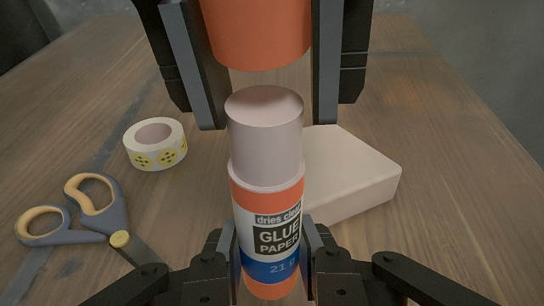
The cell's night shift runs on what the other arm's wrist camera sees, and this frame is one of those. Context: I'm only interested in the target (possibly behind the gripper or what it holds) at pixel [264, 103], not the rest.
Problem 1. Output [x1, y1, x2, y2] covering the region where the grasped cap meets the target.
[170, 0, 360, 190]
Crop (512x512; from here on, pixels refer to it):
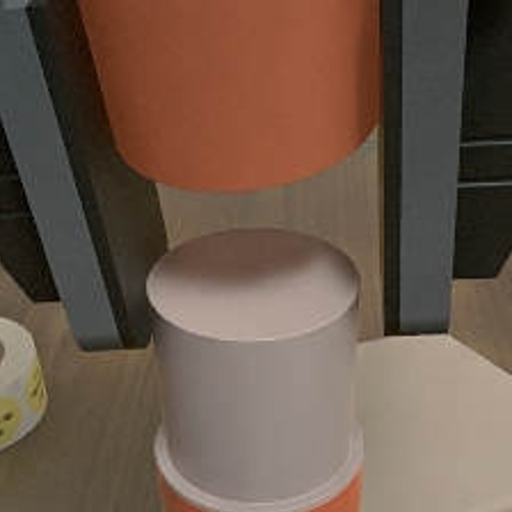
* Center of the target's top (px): (253, 277)
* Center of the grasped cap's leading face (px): (246, 114)
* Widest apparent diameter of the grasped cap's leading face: 268 px
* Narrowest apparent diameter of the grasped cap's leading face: 140 px
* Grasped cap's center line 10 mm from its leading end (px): (232, 16)
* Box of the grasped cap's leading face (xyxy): [115, 49, 381, 193]
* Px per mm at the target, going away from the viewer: 4.7
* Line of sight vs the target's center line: 58.6°
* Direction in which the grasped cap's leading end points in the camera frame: [0.10, 0.65, 0.75]
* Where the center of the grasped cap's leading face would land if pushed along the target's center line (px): (252, 263)
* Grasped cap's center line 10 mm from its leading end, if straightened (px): (242, 9)

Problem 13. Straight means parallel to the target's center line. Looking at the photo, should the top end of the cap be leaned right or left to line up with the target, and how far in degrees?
Right, 5.4°

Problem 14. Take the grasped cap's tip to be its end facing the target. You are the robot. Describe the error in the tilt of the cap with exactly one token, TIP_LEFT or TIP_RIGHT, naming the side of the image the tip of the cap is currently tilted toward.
TIP_RIGHT

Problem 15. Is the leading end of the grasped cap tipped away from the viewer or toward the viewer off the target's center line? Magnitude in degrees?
Away, 8.5°

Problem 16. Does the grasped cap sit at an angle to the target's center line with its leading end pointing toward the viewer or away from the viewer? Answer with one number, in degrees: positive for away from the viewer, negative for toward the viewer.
8.5

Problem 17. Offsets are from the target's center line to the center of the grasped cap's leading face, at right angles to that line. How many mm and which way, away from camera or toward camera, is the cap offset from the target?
3.1 mm away from the camera.

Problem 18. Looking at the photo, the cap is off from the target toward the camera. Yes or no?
No
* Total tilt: 10.0°
